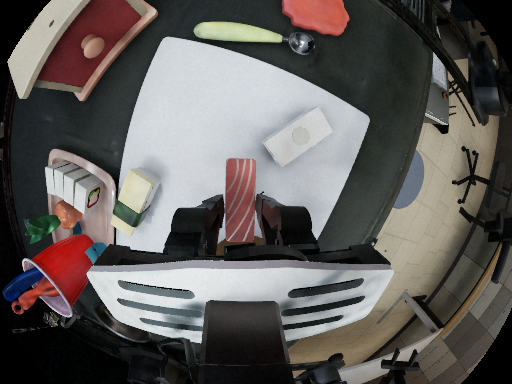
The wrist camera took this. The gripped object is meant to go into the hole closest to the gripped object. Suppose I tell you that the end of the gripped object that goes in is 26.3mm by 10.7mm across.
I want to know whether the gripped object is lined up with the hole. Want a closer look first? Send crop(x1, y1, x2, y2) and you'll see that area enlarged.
crop(150, 140, 310, 300)
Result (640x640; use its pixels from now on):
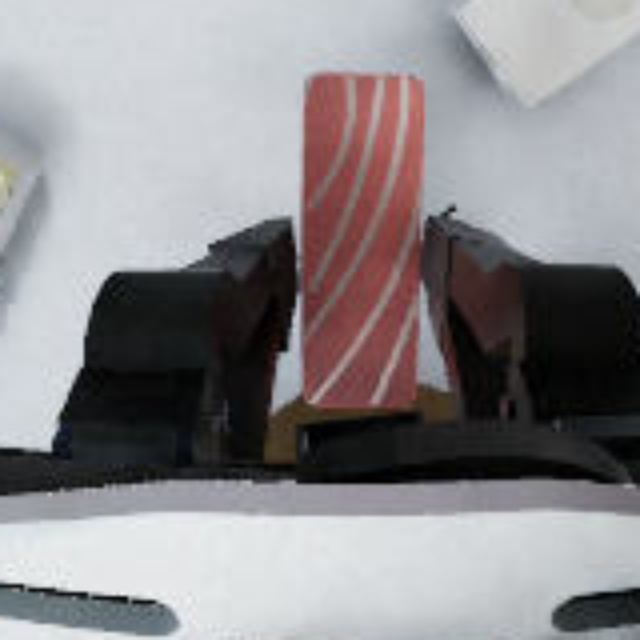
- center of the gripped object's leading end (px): (358, 399)
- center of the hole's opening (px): (359, 433)
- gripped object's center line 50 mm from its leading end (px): (361, 187)
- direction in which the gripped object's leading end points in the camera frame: [-0.03, 0.99, 0.10]
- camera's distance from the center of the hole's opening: 19.5 cm
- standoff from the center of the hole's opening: 13 mm
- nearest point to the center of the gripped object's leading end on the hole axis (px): (352, 389)
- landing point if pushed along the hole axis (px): (366, 443)
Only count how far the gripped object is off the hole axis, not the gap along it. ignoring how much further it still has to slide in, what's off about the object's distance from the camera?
it's too close
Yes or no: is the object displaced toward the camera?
Yes
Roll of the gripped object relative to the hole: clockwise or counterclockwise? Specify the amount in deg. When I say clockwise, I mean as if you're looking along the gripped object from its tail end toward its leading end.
counterclockwise, 1.2 degrees
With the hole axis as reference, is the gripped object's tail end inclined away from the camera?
yes
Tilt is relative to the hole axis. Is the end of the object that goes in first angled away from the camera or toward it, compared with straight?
toward
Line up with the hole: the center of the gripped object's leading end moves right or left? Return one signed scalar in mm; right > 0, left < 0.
-1
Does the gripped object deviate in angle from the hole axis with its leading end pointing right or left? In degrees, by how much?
left, 8.7 degrees
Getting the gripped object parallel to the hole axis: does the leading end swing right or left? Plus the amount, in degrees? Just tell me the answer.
right, 8.7 degrees
